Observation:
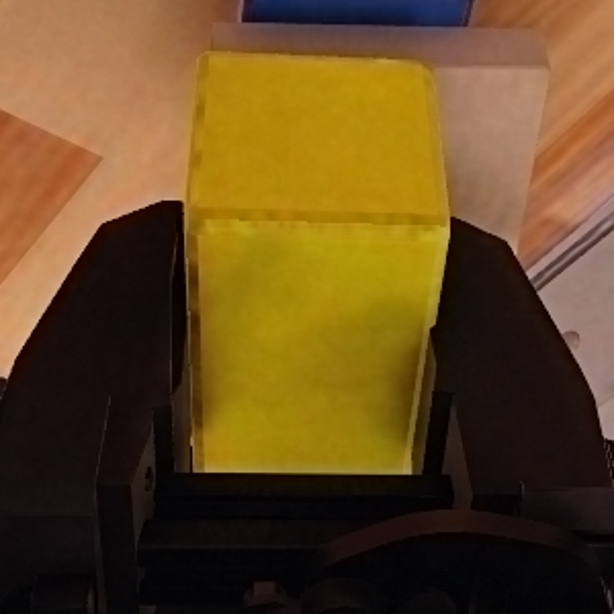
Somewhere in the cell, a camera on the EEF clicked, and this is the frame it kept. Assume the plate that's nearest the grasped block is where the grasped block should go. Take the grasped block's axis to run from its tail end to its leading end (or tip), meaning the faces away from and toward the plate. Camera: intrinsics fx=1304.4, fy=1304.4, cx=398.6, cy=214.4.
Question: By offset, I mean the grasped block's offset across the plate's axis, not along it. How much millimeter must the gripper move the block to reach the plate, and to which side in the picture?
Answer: 9 mm to the right
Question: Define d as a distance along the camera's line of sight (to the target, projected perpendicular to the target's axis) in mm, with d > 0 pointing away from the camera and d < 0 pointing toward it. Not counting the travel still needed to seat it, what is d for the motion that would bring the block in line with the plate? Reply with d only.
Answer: -1
